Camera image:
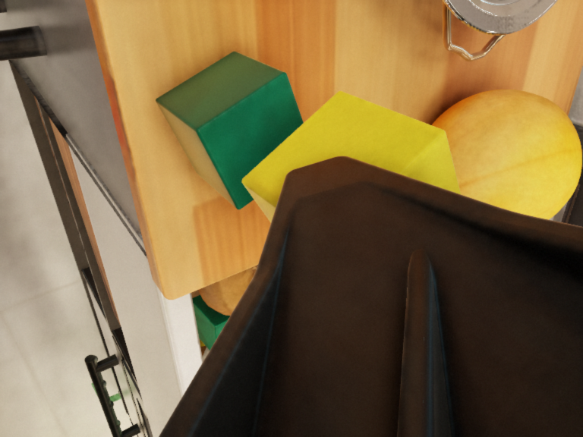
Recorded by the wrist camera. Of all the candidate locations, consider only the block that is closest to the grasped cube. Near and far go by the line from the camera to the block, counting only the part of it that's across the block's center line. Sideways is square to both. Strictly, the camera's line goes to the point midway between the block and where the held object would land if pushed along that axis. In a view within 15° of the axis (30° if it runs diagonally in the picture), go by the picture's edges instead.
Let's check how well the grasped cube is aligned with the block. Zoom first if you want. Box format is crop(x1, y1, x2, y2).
crop(100, 0, 450, 350)
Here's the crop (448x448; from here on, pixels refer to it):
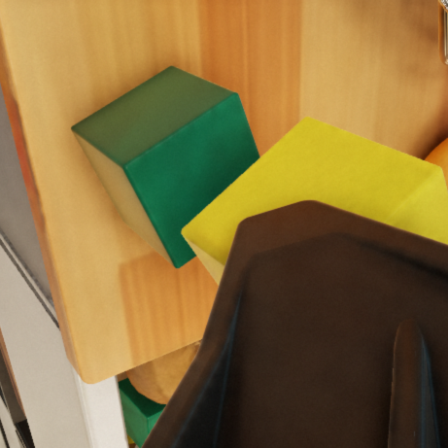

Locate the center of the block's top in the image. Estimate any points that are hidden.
(207, 185)

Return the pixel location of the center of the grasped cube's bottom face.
(275, 228)

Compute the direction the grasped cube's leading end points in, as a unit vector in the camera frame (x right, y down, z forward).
[-0.58, -0.43, 0.69]

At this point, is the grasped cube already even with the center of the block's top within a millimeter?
no

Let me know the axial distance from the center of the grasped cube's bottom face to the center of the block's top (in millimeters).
27.8 mm

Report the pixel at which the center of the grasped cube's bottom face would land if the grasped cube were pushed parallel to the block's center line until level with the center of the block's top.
(197, 178)

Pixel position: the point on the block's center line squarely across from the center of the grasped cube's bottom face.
(285, 235)

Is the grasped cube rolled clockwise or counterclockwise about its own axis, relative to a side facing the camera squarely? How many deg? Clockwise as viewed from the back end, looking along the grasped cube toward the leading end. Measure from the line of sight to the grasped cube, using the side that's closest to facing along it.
clockwise, 22°

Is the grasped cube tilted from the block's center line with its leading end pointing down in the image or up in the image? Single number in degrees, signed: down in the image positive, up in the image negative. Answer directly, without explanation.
+1

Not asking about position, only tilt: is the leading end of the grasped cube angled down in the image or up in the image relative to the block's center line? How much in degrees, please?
down, 1°

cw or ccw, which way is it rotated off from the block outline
ccw

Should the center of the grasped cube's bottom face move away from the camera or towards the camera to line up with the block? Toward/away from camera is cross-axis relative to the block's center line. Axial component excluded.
away

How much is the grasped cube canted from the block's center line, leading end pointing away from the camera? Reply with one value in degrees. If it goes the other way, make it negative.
-1
